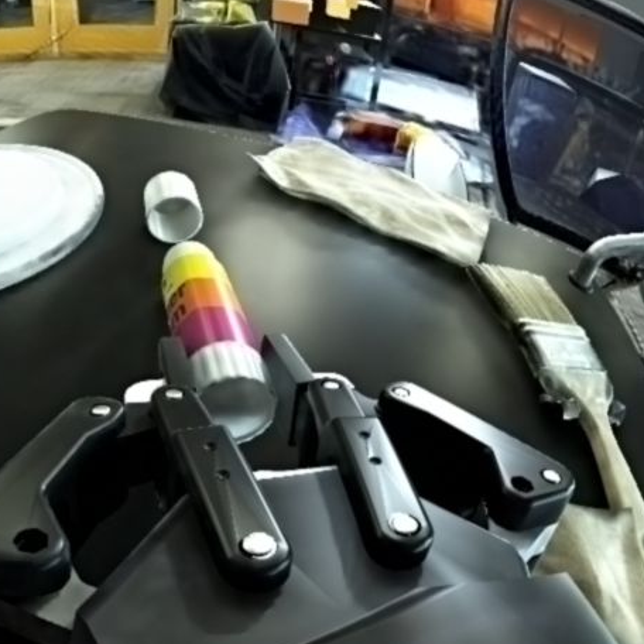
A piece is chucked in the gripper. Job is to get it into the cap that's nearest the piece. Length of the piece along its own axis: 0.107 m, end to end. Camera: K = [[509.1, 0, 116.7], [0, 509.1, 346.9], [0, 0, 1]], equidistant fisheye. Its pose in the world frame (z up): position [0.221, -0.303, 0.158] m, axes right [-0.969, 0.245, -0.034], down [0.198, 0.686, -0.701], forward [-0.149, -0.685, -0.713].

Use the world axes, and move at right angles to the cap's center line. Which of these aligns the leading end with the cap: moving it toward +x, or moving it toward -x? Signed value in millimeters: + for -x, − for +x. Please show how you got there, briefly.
Move to the right ≈ -2.3 mm, along [-0.95, 0.23, 0.20]
Move away from the viewer ≈ -3.3 mm, along [-0.20, 0.05, -0.98]
x: -2.3 × -0.95 + -3.3 × -0.2 = 2.8 mm
Answer: -2.8
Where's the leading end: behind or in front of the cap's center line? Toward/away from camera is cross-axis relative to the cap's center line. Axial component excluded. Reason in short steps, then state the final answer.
Leading end at [188, 263], cap at [174, 219]
Gap along the axis ≈ 36.3 mm
Pushed straight in, it lands at [180, 223]
Its miss has a component of 5.1 px away from the viewer
Scale that way ≈ 1.56 px/mm
Offset = 5.1 / 1.56 = 3.3 mm
Answer: Behind
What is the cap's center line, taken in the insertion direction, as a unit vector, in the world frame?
[-0.24, -0.97, 0.00]
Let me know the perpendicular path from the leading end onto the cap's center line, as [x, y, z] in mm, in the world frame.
[2.9, -0.7, 2.7]
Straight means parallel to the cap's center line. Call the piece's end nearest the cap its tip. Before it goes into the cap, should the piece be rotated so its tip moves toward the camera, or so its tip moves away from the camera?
It should be rotated so its tip moves toward the camera.
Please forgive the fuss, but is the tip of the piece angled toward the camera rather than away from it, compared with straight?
No
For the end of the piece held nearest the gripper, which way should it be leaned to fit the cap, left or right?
left
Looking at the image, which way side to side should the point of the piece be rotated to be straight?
Right
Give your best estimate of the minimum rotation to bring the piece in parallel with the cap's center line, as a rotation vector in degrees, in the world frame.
[-10, 3, -1]
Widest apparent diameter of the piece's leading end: 49 px
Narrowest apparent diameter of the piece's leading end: 44 px
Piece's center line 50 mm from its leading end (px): [204, 316]
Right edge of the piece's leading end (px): [212, 258]
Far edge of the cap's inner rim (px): [179, 240]
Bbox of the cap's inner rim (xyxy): [148, 196, 200, 241]
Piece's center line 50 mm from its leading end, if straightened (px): [201, 335]
